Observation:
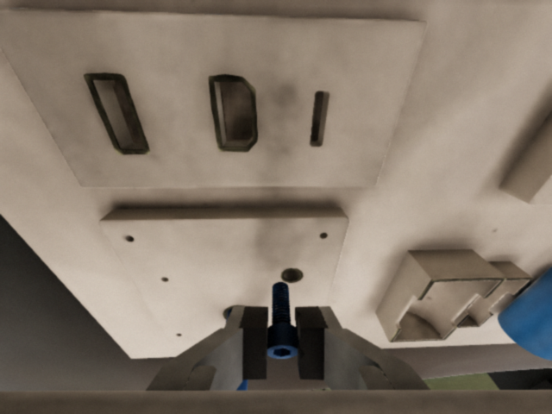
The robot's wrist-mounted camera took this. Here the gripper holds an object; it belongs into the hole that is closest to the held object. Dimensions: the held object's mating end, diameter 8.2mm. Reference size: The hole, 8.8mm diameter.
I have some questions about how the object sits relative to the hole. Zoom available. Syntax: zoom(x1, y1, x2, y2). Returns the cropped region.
zoom(230, 240, 340, 350)
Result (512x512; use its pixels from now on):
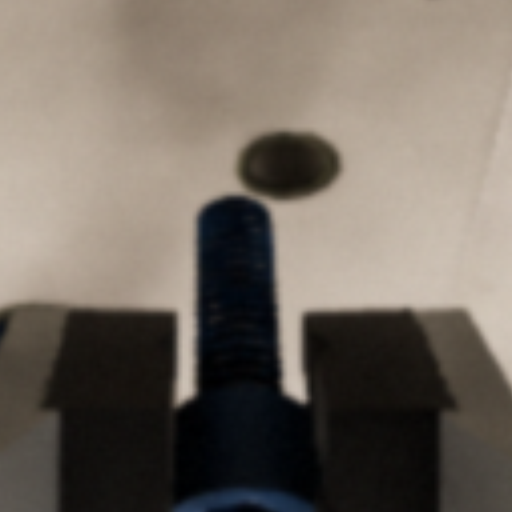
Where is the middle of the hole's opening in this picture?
(288, 167)
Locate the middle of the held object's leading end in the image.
(234, 219)
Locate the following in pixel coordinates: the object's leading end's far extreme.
(237, 241)
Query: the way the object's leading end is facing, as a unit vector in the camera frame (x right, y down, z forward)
[-0.01, -0.56, 0.83]
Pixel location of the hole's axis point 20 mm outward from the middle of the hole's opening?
(309, 332)
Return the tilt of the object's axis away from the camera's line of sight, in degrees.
56
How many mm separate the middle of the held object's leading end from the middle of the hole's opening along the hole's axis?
9 mm
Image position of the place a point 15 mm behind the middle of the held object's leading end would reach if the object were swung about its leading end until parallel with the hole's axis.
(243, 359)
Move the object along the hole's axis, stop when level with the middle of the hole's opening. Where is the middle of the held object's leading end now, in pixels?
(229, 148)
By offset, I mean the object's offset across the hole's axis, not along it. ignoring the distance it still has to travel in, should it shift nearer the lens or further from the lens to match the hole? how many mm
further from the lens, 4 mm
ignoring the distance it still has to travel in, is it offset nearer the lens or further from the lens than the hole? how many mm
nearer the lens, 4 mm
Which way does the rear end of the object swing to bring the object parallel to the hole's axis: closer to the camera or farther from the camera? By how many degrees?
1 degree closer
